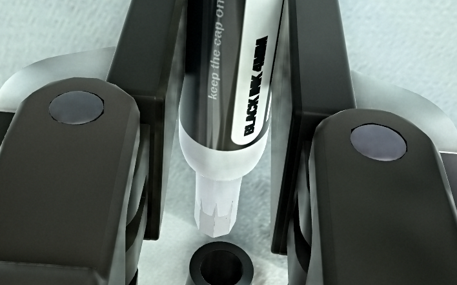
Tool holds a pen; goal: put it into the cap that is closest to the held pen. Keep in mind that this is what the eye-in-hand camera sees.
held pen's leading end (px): [214, 218]
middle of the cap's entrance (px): [221, 268]
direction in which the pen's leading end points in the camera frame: [-0.02, 0.69, 0.72]
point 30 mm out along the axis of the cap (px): [232, 183]
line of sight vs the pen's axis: 29.0°
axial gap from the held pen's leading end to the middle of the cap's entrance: 19 mm
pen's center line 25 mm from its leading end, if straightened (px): [223, 138]
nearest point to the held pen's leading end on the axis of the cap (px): [227, 216]
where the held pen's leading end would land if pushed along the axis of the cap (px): [209, 270]

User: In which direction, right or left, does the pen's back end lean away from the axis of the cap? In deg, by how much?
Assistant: 0.2° left

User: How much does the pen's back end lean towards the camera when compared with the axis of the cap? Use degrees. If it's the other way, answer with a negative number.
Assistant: +9.1

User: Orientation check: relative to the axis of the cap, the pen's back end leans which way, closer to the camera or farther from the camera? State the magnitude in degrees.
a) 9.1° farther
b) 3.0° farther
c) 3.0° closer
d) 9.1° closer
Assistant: d
